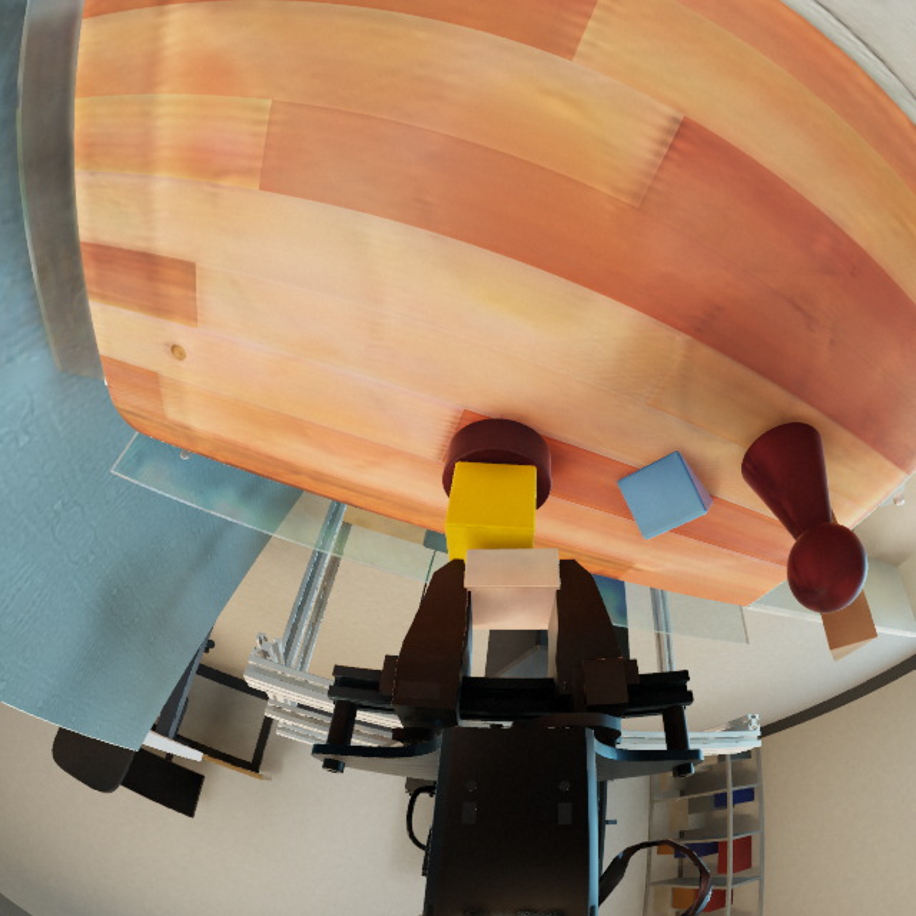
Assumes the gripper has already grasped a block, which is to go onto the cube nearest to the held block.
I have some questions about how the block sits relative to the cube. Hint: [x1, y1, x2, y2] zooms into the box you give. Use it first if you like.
[390, 480, 650, 740]
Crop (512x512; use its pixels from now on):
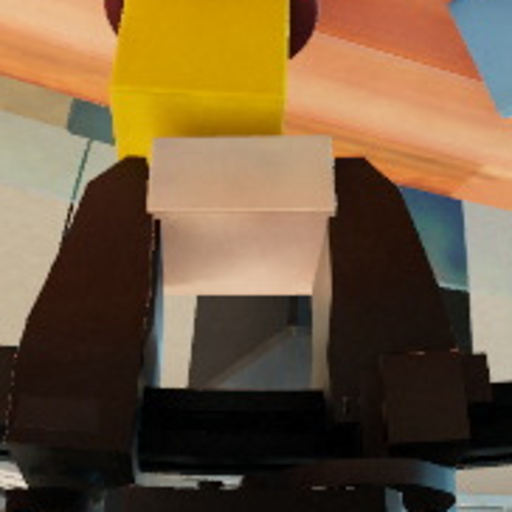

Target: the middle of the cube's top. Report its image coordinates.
(196, 144)

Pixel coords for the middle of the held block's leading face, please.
(241, 184)

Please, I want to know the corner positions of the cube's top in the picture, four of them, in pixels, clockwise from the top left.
(106, 88), (287, 100), (274, 191), (118, 180)

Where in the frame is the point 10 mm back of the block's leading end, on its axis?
(241, 235)

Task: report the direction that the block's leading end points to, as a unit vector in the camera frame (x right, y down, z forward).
[0.07, -0.67, 0.74]

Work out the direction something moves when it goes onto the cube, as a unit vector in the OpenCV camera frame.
[0.13, -0.71, 0.70]

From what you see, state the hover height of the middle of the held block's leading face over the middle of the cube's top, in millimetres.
4.6 mm

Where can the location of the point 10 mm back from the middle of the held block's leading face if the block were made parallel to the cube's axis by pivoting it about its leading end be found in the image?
(237, 236)

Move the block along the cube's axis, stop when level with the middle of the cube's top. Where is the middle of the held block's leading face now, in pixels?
(243, 161)

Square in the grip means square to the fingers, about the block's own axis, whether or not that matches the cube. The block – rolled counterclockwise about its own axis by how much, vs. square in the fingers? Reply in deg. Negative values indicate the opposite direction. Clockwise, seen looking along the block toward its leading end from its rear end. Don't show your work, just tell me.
2

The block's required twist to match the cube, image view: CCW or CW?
CW

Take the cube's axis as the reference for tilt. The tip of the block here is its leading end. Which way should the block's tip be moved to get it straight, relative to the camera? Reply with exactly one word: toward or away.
toward

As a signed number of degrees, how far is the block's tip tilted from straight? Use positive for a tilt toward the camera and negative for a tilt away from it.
-3°

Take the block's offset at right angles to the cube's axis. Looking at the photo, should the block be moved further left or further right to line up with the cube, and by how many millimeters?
Further left, 8.2 mm

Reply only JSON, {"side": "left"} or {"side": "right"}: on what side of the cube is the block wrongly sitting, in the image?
{"side": "right"}

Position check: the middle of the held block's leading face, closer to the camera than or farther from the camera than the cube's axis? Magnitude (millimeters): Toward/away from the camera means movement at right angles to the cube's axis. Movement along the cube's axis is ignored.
farther, 4.4 mm

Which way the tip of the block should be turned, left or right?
It should be turned to the right.

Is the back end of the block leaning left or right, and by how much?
Right, 3°
